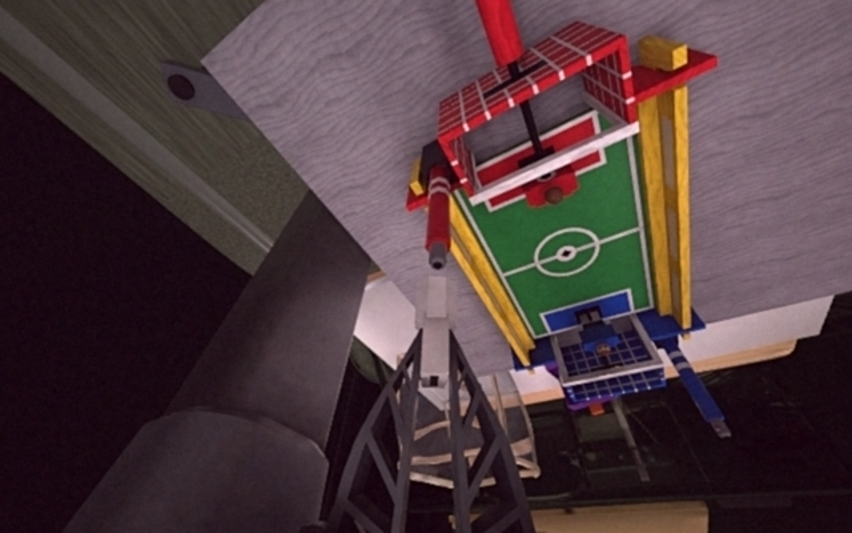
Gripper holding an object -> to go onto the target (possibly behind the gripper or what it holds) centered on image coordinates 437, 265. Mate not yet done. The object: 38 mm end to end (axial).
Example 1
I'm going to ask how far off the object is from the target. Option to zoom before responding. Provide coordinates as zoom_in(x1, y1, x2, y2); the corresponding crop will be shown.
zoom_in(360, 230, 530, 400)
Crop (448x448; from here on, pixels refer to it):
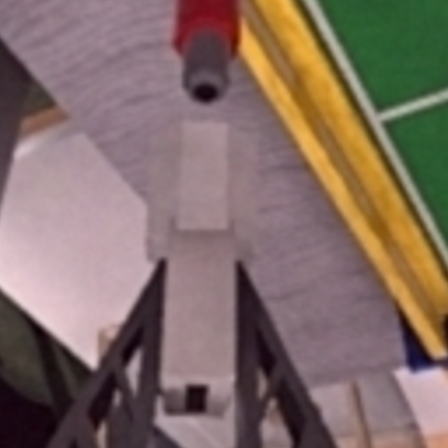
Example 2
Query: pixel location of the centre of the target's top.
[206, 92]
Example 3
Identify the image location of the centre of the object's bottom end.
[204, 147]
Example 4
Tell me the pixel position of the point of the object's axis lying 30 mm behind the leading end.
[198, 337]
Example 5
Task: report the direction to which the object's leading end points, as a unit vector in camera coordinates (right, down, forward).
[0.05, -0.83, 0.56]
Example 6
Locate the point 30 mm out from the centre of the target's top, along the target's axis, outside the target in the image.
[203, 228]
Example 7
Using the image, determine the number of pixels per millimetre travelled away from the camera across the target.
4.3
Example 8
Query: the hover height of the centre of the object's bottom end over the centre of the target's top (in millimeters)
16.7 mm
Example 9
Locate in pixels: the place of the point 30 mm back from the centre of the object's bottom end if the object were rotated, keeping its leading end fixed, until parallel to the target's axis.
[200, 313]
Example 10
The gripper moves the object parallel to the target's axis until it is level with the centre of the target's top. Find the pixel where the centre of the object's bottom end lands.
[205, 76]
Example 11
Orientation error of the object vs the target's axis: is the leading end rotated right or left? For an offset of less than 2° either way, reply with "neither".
neither
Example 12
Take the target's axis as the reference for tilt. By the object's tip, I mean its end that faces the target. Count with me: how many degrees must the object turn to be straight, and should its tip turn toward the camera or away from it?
14 degrees, away from the camera.
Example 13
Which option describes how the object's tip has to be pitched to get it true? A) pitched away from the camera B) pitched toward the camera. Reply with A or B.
A
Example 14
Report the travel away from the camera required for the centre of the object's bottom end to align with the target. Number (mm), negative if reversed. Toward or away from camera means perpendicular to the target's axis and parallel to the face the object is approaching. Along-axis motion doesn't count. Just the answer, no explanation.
3.5
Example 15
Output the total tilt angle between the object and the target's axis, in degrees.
14°
